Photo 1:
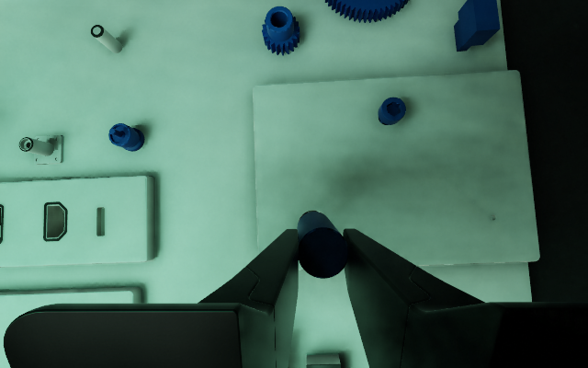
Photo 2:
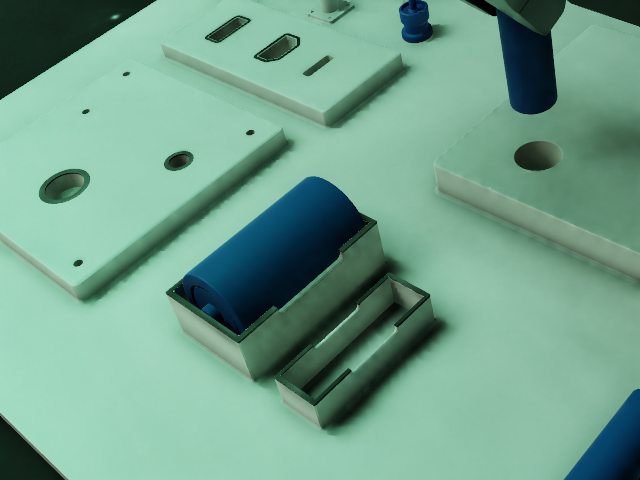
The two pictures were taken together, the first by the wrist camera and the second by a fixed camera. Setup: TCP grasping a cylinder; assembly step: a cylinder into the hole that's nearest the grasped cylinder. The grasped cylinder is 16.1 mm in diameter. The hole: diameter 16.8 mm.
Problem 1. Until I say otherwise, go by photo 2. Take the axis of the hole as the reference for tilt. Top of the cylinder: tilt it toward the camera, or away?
Away
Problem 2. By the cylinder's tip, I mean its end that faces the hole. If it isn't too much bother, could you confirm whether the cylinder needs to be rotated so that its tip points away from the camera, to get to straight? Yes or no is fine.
No
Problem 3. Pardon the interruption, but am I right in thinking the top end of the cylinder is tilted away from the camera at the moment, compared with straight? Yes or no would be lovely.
No
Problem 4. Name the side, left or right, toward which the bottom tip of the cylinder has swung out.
right
